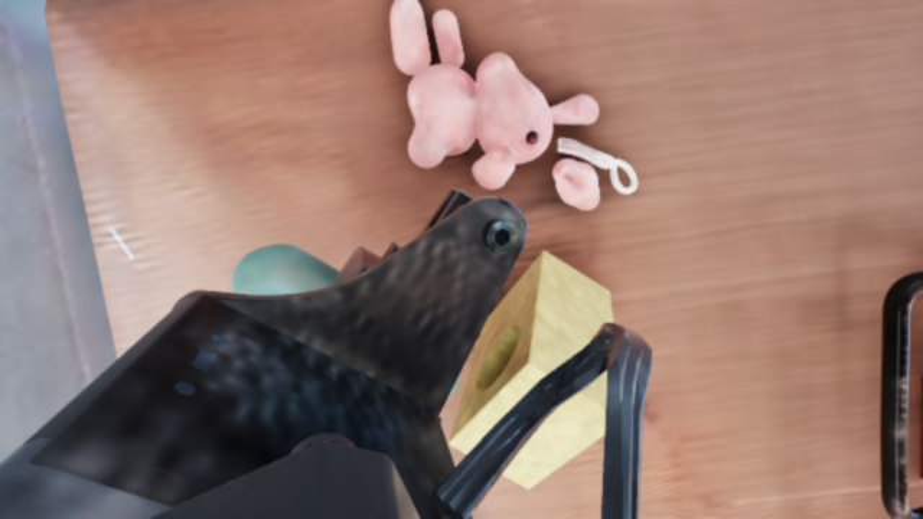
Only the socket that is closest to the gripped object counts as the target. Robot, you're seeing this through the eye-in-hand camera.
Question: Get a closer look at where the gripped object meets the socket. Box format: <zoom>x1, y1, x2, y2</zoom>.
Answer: <zoom>170, 29, 660, 519</zoom>
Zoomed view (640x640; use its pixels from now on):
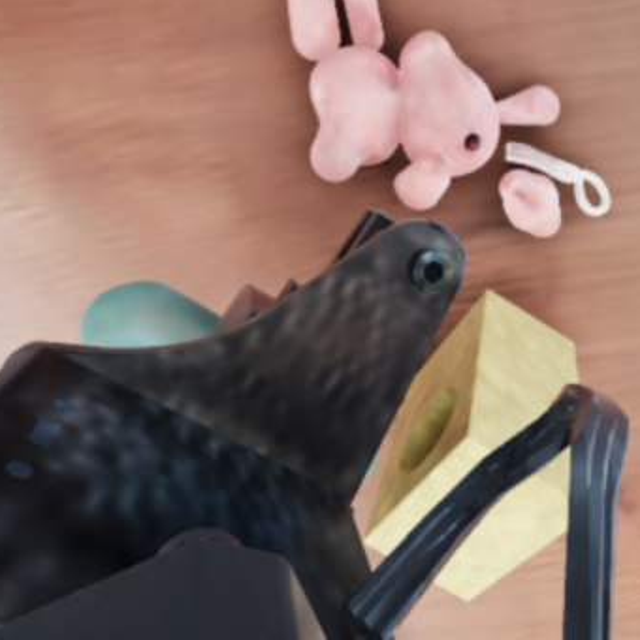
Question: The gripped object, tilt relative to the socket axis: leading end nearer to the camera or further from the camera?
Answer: further
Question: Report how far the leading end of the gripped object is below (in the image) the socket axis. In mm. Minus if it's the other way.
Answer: 15.7
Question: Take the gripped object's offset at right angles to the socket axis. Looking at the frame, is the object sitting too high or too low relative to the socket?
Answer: Too low
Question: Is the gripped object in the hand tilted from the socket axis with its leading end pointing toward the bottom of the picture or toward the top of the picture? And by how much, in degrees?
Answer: down, 1.5 degrees
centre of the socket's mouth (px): (427, 430)
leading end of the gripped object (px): (369, 468)
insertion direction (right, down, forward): [0.85, 0.52, 0.09]
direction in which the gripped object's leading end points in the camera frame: [0.79, 0.56, 0.26]
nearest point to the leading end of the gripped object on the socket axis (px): (398, 413)
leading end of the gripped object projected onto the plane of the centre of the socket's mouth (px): (398, 485)
